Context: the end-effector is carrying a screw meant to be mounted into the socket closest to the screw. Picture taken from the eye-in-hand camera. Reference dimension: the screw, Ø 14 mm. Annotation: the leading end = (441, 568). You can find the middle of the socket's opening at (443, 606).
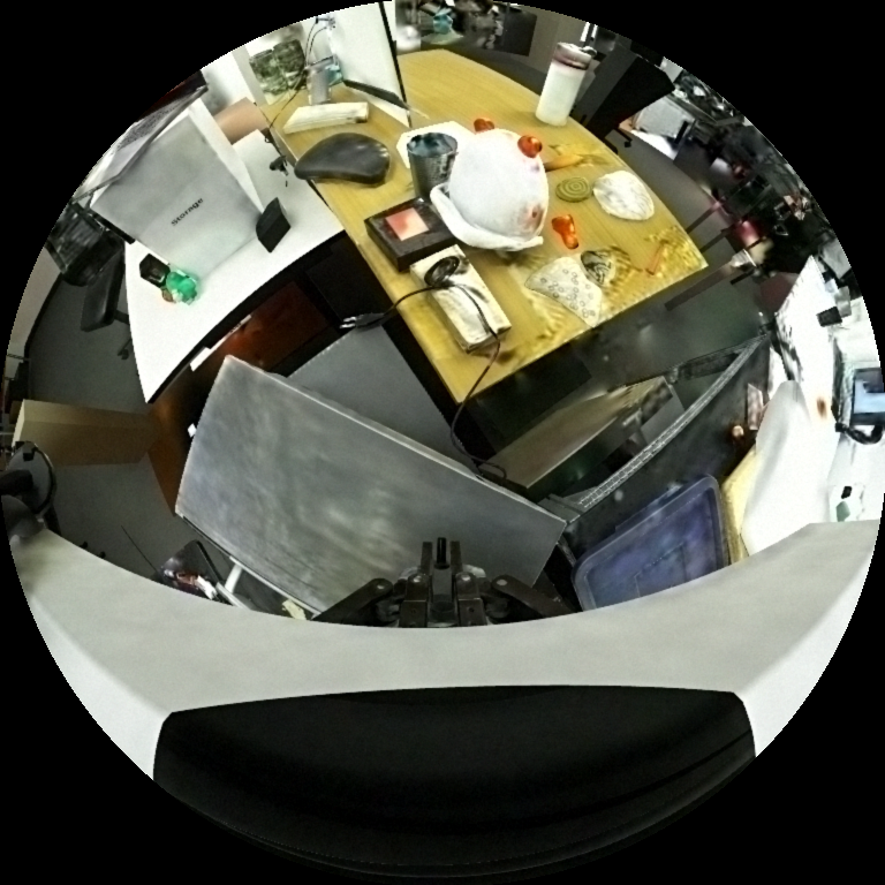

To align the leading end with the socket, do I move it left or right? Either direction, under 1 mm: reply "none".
right

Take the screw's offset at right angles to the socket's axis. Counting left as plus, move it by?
-2 mm

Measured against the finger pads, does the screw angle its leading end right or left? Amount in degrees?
3° left

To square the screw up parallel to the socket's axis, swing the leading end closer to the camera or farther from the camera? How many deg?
6° farther

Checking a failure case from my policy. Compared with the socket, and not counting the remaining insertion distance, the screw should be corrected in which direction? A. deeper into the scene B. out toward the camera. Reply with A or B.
A

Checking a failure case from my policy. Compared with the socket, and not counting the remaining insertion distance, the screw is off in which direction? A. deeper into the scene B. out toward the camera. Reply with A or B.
B

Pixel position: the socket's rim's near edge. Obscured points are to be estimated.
(443, 611)

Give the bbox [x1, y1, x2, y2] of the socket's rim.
[432, 601, 454, 611]

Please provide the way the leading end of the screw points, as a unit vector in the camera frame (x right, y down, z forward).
[-0.02, 0.99, -0.12]

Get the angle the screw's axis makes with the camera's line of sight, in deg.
73
